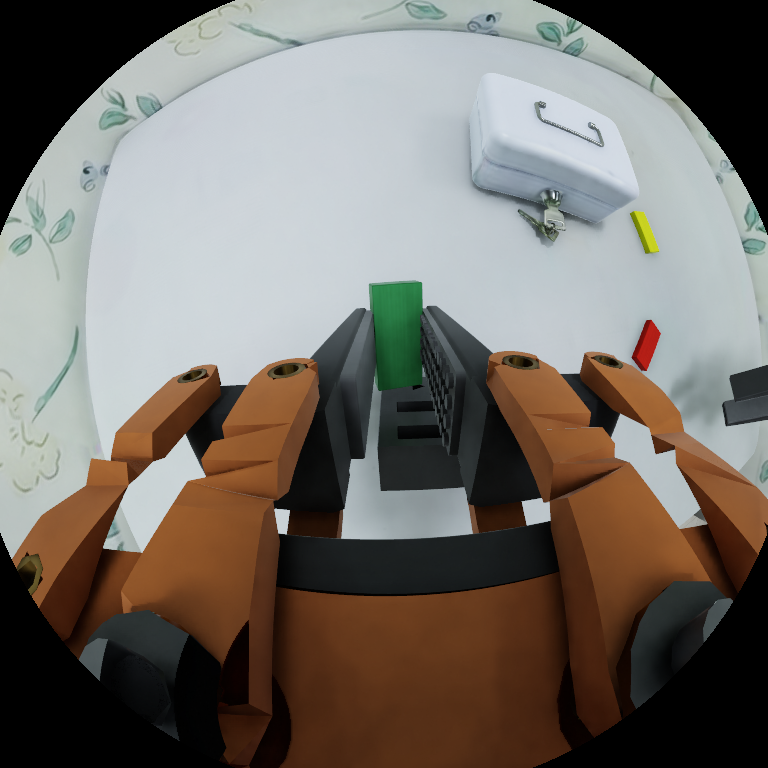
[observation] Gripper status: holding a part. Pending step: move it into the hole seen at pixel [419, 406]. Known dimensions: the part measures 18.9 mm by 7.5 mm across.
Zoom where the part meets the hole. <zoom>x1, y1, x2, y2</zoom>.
<zoom>280, 240, 470, 430</zoom>
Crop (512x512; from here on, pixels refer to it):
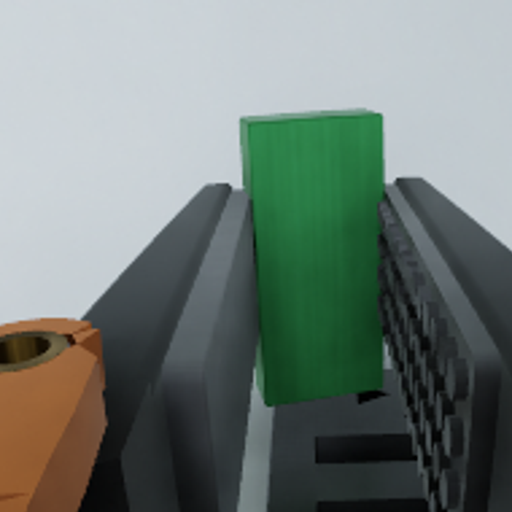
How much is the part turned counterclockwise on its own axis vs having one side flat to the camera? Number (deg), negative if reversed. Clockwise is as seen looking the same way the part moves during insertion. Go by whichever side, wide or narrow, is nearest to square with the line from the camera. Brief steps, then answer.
Across its leading end, its midline runs from (260, 397) to (376, 379)
Square to the camera, that would run from (259, 390) to (379, 386)
So it's rolled about 15° counterclockwise
Final answer: 15
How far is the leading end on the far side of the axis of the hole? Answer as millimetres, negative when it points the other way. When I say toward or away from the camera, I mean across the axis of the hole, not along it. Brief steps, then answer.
Leading end at (319, 388), hole at (376, 447)
Gap along the axis ≈ 8.9 mm
Pushed straight in, it lands at (320, 437)
Its miss has a component of 10.8 px farther from the camera
Scale that way ≈ 3.33 px/mm
Offset = 10.8 / 3.33 = 3.2 mm
Final answer: 3.2
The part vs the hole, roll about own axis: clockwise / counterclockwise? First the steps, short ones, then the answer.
Across its leading end, its midline runs from (260, 397) to (376, 379)
Matched to the hole, that would run from (259, 390) to (379, 386)
So it's rolled about 15° counterclockwise
Final answer: counterclockwise
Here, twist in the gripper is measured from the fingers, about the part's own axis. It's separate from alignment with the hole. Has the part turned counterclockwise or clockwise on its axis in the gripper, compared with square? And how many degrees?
counterclockwise, 14°
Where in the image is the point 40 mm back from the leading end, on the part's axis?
(311, 131)
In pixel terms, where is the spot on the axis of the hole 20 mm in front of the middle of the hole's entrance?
(378, 332)
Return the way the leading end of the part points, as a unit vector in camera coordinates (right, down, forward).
[0.05, 0.88, 0.46]
